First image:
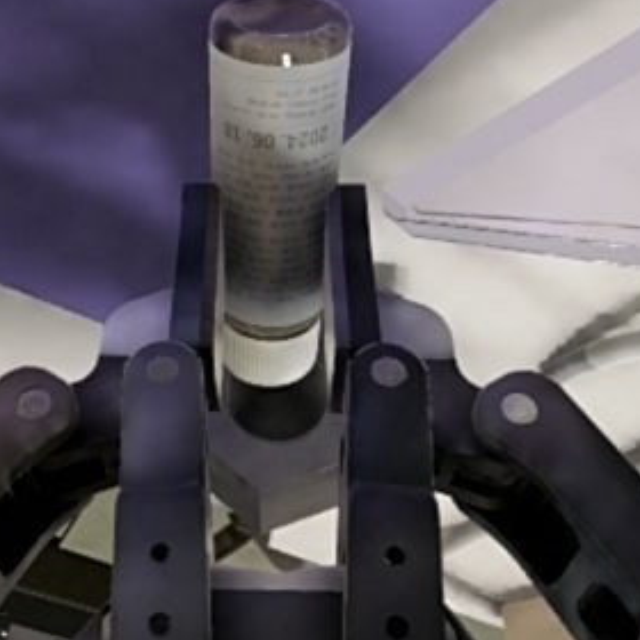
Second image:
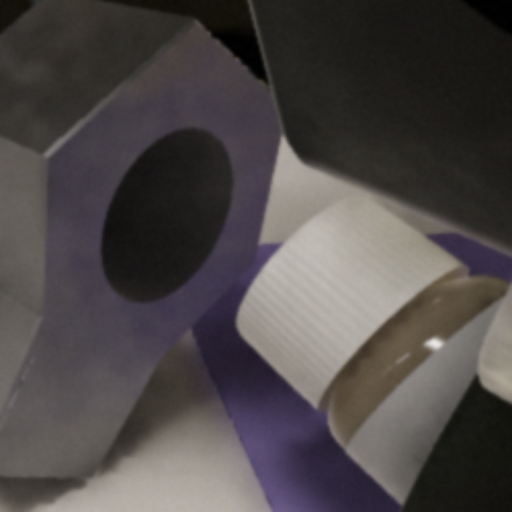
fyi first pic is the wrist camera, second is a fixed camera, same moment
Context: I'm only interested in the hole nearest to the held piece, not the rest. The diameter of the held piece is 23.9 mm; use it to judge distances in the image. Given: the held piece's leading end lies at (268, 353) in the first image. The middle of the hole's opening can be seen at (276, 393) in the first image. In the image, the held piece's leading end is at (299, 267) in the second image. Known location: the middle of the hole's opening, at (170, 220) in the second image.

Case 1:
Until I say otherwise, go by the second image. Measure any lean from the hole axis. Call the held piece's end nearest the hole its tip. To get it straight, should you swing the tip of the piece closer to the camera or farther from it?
farther
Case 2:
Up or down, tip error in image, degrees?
Up 14°
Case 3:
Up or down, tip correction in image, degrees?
Down 14°
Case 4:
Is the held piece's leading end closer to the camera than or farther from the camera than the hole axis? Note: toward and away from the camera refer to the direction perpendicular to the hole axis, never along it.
Farther
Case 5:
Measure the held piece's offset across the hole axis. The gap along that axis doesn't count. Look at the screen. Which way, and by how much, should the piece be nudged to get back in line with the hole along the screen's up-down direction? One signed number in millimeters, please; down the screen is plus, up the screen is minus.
+1 mm
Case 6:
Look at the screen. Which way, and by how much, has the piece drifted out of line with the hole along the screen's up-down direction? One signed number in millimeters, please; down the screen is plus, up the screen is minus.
-1 mm
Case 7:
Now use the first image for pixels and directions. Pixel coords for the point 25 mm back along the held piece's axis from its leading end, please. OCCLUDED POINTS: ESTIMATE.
(271, 264)
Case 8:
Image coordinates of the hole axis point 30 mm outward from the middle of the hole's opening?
(276, 328)
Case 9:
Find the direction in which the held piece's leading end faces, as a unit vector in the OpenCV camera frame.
[0.00, 0.78, 0.63]
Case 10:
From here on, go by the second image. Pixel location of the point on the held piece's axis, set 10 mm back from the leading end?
(366, 322)
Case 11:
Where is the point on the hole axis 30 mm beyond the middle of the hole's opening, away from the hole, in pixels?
(368, 311)
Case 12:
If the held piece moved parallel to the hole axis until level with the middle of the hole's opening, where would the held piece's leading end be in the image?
(180, 214)
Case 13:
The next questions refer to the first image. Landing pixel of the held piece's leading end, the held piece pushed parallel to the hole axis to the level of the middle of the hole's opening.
(269, 394)
